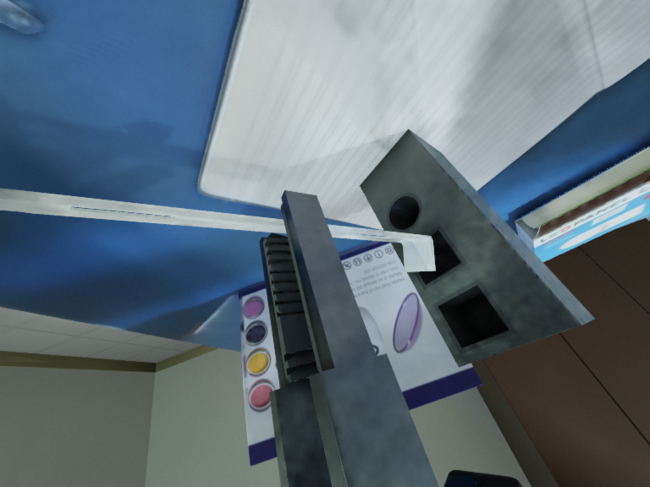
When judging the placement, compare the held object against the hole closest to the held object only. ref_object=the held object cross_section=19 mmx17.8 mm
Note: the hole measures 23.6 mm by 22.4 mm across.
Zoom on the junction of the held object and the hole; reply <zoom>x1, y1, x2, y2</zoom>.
<zoom>300, 170, 510, 380</zoom>
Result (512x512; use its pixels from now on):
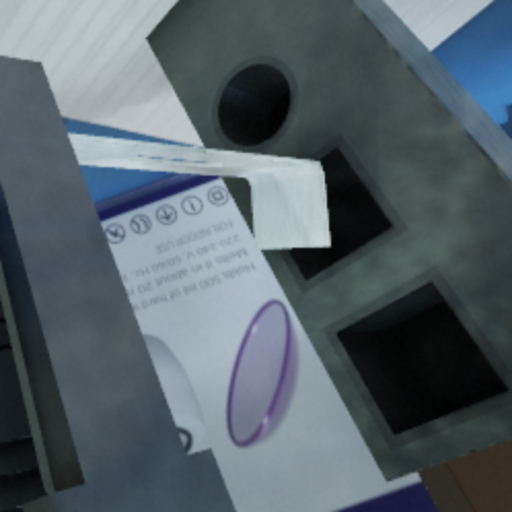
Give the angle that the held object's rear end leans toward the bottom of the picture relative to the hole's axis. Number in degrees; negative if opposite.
5
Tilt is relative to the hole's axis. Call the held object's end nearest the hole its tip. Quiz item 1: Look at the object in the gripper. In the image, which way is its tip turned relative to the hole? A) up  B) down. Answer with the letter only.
A
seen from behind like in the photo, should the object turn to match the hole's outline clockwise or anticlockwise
anticlockwise
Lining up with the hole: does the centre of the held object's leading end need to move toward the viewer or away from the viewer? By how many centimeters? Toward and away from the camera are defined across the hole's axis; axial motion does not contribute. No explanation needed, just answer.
0.1 cm toward
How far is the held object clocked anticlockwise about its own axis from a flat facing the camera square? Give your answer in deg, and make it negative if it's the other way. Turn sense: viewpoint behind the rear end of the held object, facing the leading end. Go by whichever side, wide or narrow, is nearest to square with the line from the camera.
8
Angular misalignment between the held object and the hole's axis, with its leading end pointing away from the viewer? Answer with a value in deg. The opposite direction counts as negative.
-6
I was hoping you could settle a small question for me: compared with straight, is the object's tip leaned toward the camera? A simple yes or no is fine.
Yes
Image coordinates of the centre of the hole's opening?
(321, 214)
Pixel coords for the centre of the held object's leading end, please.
(288, 207)
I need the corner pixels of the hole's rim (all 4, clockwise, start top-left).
(261, 204), (337, 146), (393, 226), (306, 281)
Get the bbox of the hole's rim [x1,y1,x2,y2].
[261, 146, 393, 281]
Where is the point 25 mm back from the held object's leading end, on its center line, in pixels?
(207, 204)
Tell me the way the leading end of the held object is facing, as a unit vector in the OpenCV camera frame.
[0.86, 0.05, 0.52]
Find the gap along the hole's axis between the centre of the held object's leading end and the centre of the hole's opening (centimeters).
1.3
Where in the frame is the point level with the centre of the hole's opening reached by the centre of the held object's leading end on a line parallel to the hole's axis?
(318, 213)
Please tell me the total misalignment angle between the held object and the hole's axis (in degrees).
8
